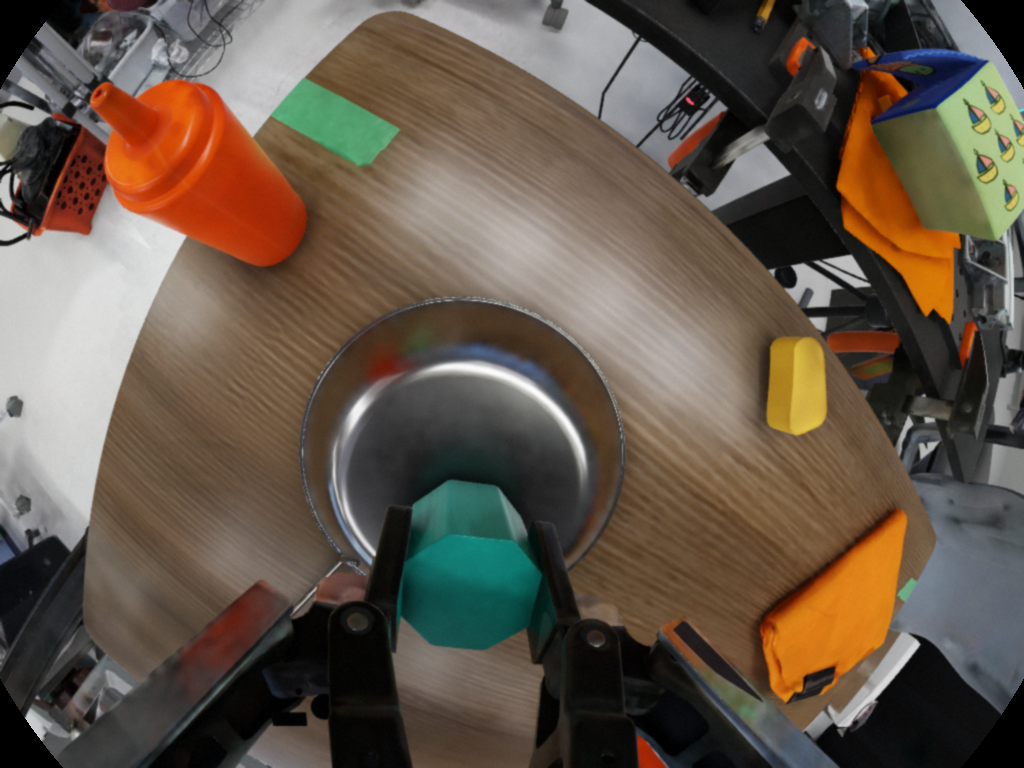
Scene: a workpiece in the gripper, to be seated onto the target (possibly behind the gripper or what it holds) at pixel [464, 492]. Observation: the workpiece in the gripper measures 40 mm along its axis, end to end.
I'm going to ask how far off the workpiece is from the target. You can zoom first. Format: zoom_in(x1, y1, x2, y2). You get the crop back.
zoom_in(210, 210, 760, 760)
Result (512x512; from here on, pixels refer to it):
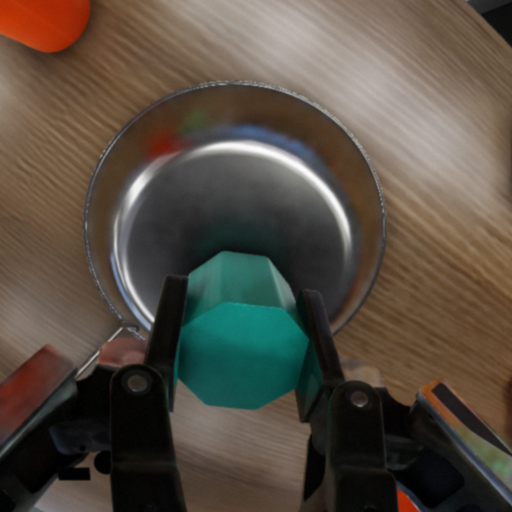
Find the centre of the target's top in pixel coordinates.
[236, 262]
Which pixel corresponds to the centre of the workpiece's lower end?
[237, 298]
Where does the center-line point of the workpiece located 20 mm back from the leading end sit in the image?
[239, 325]
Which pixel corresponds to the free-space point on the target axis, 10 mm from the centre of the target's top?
[237, 272]
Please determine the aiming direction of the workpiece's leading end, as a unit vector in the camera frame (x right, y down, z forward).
[-0.14, -0.10, 0.98]
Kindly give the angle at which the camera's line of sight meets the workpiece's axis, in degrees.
26
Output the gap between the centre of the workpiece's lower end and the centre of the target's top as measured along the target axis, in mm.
3.0
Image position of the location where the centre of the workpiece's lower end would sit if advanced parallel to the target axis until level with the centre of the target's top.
[236, 295]
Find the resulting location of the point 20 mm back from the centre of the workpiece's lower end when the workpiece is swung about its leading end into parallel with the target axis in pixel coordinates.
[238, 325]
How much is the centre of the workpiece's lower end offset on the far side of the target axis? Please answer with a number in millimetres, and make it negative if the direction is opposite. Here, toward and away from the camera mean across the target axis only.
13.6
